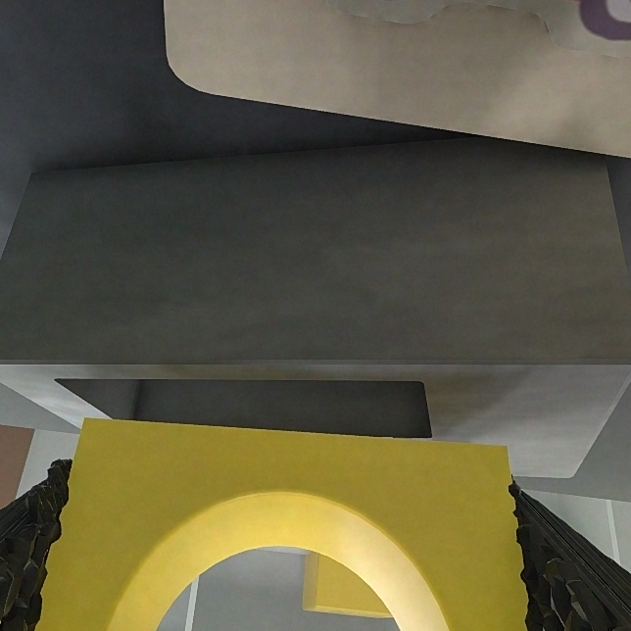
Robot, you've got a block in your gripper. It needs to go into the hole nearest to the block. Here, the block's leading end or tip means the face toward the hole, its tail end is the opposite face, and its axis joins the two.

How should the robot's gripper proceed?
Tilt the block's tail end 6.8° farther from the camera, pivoting on its leading end. Turn it 13.5° counterclockwise, as seen from its tail end. Shift the block 7.5 mm left and 5.8 mm farther from the camera. Then slide it straight in.
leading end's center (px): (292, 464)
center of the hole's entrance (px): (250, 409)
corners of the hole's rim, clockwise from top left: (51, 378), (423, 381), (432, 438), (129, 430)
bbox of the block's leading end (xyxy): [82, 414, 509, 505]
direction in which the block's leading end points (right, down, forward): [0.06, -0.80, 0.60]
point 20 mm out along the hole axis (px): (235, 538)
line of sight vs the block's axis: 70.9°
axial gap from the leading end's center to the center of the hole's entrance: 9.5 mm
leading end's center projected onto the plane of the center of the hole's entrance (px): (297, 404)
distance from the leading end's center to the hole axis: 9.5 mm
